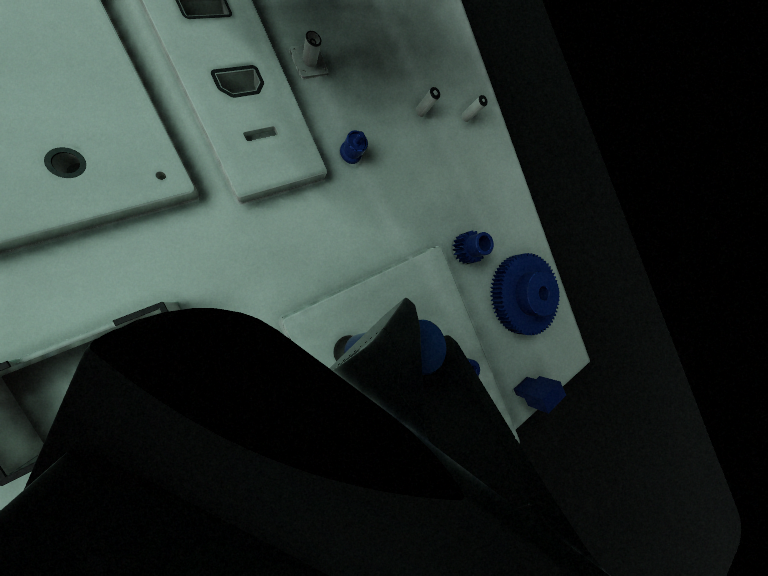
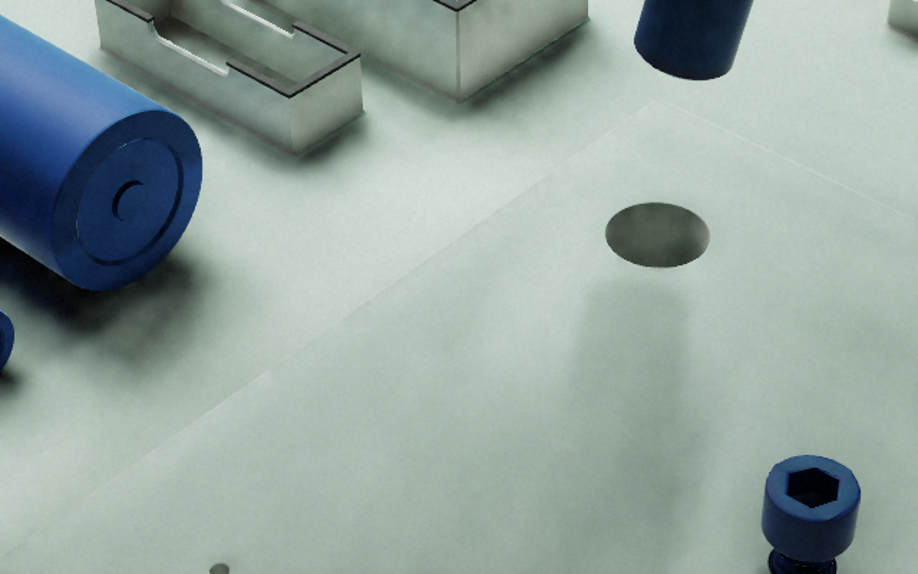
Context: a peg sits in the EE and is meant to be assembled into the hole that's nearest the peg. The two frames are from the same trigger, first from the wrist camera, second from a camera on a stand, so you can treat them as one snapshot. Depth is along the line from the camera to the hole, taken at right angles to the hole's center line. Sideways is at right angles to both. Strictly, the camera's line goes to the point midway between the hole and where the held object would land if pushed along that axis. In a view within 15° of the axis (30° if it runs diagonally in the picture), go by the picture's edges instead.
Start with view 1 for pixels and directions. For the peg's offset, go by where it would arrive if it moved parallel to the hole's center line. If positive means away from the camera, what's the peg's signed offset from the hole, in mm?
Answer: -5.4 mm

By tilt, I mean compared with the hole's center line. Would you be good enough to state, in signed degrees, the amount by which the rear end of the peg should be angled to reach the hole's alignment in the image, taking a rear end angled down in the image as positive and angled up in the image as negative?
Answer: +11°

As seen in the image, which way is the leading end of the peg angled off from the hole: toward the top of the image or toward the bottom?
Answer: bottom

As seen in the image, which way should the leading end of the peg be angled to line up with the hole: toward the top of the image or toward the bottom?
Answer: top

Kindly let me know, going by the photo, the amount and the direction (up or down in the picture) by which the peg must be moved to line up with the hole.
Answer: Down, 2.1 mm

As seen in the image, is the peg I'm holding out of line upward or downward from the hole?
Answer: upward
